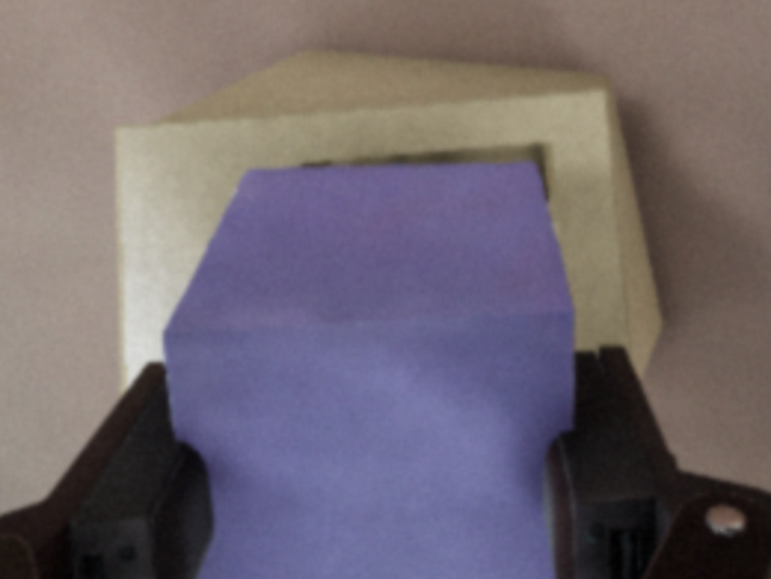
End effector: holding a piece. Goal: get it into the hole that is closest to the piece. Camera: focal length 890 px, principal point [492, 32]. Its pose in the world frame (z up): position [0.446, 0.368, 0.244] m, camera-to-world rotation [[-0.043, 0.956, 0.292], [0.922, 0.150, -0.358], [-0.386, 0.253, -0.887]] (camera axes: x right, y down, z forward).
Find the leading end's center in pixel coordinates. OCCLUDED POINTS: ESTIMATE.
[396, 287]

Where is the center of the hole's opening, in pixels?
[433, 280]

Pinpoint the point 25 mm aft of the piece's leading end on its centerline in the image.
[390, 358]

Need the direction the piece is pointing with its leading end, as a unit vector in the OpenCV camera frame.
[-0.06, -0.25, 0.97]

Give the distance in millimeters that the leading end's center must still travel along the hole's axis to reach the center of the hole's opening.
Can't tell exactly from nearly end-on: probably 12 to 35 mm. A side view would settle it.

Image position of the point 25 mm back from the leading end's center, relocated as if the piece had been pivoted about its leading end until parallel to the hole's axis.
[394, 306]

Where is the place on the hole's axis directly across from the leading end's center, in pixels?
[435, 297]

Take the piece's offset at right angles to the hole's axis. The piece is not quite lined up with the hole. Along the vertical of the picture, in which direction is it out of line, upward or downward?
Upward

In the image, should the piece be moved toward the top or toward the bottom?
Bottom

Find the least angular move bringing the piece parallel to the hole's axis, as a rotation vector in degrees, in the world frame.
[-1, -21, 10]

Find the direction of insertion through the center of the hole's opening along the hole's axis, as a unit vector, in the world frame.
[0.43, -0.41, -0.81]

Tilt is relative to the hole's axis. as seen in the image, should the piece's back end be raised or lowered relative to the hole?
it should be raised.

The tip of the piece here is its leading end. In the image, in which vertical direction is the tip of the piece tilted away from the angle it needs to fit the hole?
Up

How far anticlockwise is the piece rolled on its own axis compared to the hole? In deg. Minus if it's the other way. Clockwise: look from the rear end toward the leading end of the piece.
-3

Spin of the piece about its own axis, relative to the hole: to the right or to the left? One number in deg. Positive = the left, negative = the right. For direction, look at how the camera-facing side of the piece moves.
-3

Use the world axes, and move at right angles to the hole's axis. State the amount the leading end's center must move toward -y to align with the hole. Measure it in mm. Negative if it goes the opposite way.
-8

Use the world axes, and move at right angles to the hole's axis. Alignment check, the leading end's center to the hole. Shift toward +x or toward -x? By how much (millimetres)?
2 mm +x

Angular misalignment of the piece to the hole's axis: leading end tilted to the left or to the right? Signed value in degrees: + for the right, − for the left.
1

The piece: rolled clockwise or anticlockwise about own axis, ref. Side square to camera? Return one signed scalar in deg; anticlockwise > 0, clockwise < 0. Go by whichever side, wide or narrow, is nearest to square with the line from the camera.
6
